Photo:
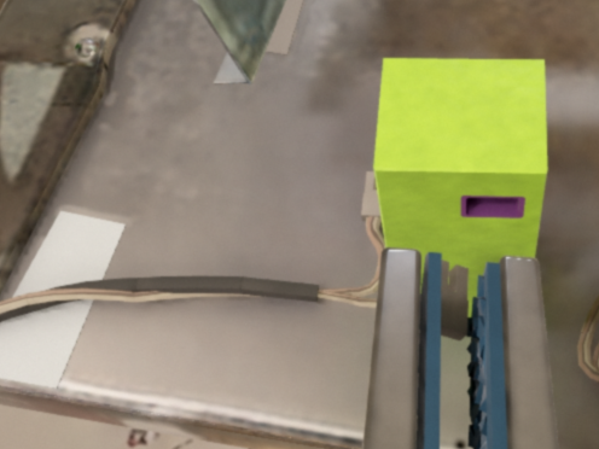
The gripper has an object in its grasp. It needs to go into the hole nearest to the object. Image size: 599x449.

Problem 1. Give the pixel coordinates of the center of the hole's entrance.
x=492, y=207

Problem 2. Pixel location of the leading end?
x=449, y=266

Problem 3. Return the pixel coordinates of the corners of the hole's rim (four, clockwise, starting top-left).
x=466, y=197, x=519, y=198, x=518, y=216, x=466, y=215

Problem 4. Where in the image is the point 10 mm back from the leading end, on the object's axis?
x=447, y=316

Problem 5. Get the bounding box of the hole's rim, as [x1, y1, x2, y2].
[466, 197, 519, 216]

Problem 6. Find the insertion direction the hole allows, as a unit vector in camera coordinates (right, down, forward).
[0.05, -0.86, 0.51]

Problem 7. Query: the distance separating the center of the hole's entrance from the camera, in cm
16.5 cm

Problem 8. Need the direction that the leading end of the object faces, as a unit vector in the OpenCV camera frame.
[0.06, -0.82, 0.58]

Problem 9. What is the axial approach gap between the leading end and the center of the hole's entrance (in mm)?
12.5

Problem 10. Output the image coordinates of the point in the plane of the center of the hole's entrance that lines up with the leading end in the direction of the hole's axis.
x=451, y=206

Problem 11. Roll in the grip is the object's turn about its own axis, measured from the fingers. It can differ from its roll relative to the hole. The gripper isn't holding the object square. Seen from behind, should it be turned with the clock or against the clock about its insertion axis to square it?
It should be turned against the clock.

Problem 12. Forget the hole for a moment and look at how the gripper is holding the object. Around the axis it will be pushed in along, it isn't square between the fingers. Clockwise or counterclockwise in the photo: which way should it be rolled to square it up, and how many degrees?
counterclockwise, 21.4 degrees

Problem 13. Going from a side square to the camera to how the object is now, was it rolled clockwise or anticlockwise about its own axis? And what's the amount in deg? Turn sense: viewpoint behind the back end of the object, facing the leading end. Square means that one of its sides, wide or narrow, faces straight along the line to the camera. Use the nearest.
26.6° clockwise

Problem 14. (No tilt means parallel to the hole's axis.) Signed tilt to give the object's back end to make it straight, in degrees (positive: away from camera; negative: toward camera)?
+4.8°

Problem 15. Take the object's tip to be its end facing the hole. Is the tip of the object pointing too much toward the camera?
No

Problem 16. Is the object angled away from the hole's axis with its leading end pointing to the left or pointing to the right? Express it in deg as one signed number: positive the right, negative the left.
0.2

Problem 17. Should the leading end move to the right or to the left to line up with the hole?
Right

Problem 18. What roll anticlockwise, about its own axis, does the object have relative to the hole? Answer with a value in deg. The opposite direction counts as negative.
-28.5

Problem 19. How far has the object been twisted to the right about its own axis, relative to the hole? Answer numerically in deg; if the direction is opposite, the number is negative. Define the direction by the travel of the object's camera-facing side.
28.5

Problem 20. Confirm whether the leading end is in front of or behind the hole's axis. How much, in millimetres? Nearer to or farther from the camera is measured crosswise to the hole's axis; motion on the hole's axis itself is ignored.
0.1 mm behind
